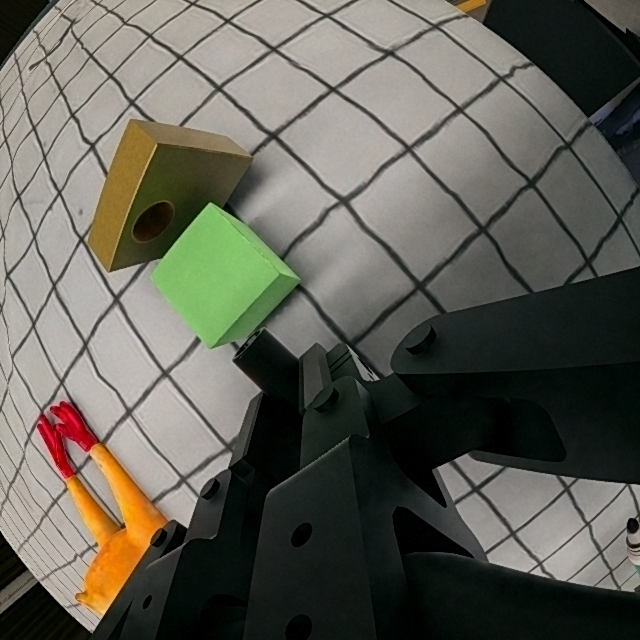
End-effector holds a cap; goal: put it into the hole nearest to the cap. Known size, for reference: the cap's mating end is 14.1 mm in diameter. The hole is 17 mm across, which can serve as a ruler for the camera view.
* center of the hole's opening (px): x=153, y=222
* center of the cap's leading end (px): x=247, y=343
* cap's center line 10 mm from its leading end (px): x=272, y=367
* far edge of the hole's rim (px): x=161, y=232
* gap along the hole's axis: 54 mm
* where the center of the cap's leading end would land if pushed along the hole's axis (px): x=140, y=224
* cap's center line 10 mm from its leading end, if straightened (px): x=272, y=368
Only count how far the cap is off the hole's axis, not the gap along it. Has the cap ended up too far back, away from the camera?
No
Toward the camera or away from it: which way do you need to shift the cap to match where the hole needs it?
Away
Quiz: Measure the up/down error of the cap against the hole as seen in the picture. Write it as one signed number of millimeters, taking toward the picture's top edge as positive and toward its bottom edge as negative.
-4 mm
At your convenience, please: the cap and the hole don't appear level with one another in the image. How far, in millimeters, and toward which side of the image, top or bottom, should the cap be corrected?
Toward the top, 4 mm
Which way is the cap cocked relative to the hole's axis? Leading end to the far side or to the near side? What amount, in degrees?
15° to the near side
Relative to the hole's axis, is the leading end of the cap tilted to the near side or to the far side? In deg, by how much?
15° to the near side
